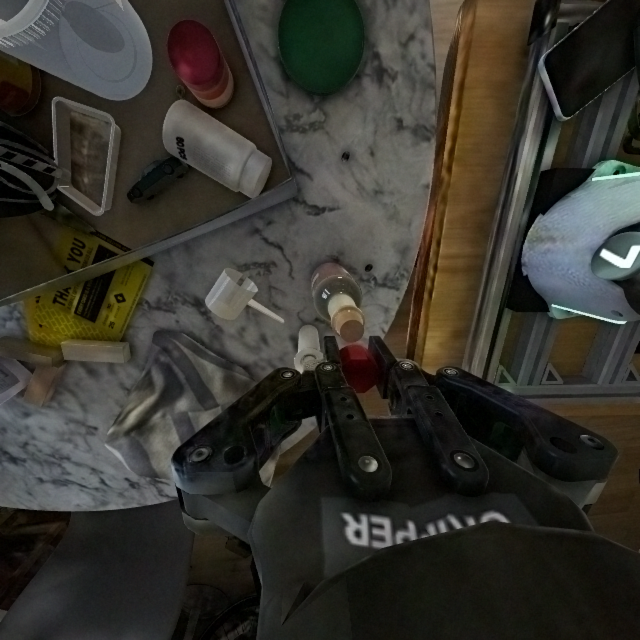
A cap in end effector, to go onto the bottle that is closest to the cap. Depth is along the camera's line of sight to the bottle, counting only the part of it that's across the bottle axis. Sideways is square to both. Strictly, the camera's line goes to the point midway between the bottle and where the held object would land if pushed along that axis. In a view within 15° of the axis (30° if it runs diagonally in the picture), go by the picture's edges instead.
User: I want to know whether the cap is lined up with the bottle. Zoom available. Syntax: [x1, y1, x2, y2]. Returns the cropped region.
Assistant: [300, 300, 400, 400]
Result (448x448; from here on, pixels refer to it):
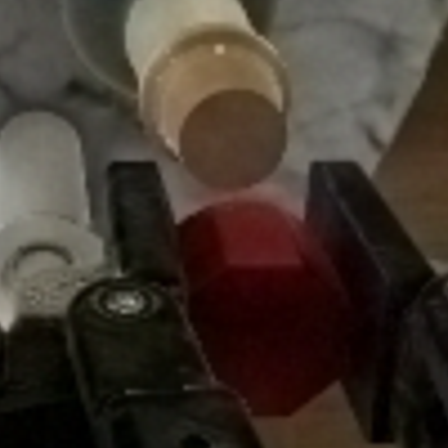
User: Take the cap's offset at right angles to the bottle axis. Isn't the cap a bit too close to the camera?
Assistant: No
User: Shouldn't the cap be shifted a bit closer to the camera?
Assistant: Yes
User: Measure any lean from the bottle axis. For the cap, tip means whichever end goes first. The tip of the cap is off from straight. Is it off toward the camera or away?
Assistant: toward
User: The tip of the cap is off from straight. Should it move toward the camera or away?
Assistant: away
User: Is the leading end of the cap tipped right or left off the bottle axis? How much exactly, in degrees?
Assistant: Right, 1.7 degrees
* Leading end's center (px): (237, 277)
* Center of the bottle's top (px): (233, 140)
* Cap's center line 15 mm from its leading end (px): (258, 346)
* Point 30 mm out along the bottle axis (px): (270, 224)
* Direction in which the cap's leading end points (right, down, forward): [-0.06, -0.42, 0.91]
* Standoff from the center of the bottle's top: 34.4 mm
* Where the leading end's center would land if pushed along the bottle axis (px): (200, 173)
